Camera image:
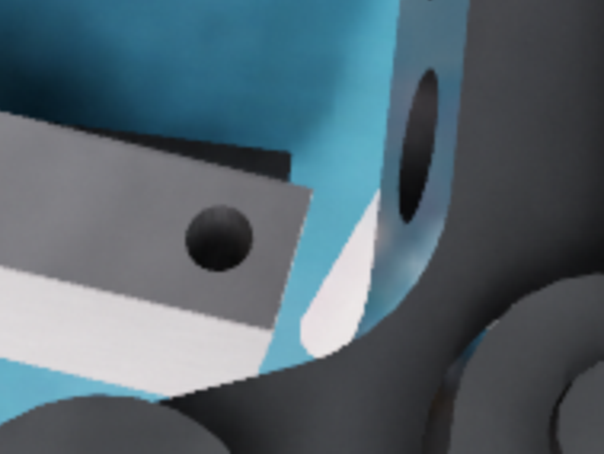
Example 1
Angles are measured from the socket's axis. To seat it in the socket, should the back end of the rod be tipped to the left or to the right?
left
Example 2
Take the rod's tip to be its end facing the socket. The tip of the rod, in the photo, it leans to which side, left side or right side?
left
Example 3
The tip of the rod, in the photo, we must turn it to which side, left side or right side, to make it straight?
right
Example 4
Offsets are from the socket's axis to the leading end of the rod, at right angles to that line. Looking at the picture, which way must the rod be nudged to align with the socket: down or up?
Up
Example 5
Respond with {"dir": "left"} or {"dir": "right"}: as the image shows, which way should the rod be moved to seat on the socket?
{"dir": "left"}
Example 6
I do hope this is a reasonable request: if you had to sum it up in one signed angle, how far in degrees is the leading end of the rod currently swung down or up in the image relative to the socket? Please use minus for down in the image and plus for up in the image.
-12.2°
